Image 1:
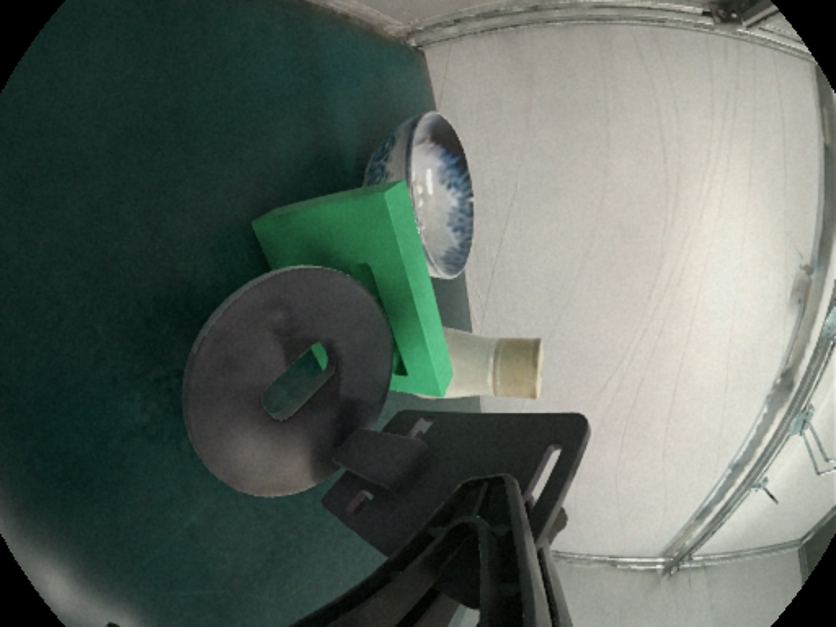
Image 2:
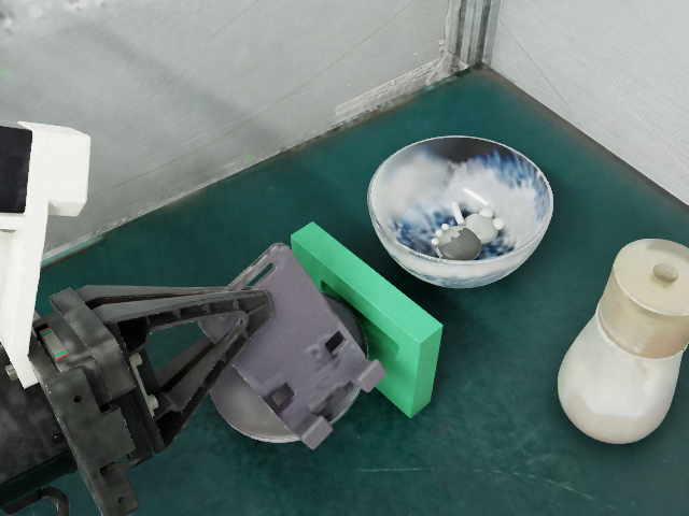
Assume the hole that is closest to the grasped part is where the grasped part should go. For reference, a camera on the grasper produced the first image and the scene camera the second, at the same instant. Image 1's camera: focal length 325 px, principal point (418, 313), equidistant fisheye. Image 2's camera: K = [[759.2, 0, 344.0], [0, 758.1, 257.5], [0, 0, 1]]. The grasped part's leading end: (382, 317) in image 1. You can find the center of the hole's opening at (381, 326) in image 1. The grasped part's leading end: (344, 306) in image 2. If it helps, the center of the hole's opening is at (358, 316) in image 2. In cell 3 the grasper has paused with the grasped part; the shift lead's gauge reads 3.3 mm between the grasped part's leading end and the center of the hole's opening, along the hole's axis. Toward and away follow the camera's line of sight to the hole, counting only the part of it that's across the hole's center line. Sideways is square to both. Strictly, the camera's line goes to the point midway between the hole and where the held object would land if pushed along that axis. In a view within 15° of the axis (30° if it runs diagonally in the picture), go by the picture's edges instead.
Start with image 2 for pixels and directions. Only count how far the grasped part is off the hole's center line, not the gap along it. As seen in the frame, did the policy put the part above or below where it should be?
Above
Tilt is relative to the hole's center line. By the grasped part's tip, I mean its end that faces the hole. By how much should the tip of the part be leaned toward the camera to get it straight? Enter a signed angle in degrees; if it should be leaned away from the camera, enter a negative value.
-12°
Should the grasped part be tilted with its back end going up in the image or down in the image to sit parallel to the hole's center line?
Up
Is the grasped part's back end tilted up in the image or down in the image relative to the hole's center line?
Down
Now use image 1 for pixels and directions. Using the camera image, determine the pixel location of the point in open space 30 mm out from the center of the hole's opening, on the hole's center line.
(346, 374)
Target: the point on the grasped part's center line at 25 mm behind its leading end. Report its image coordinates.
(340, 356)
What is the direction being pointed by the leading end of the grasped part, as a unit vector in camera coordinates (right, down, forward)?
[0.57, -0.58, 0.58]
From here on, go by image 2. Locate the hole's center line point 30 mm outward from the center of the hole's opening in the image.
(317, 346)
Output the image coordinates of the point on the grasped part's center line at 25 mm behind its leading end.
(312, 337)
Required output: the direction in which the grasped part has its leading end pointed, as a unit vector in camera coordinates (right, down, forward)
[0.69, -0.67, 0.27]
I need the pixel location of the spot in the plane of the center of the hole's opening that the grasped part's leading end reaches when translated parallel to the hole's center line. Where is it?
(349, 302)
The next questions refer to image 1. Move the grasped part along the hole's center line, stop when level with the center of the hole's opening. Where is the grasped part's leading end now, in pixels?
(386, 312)
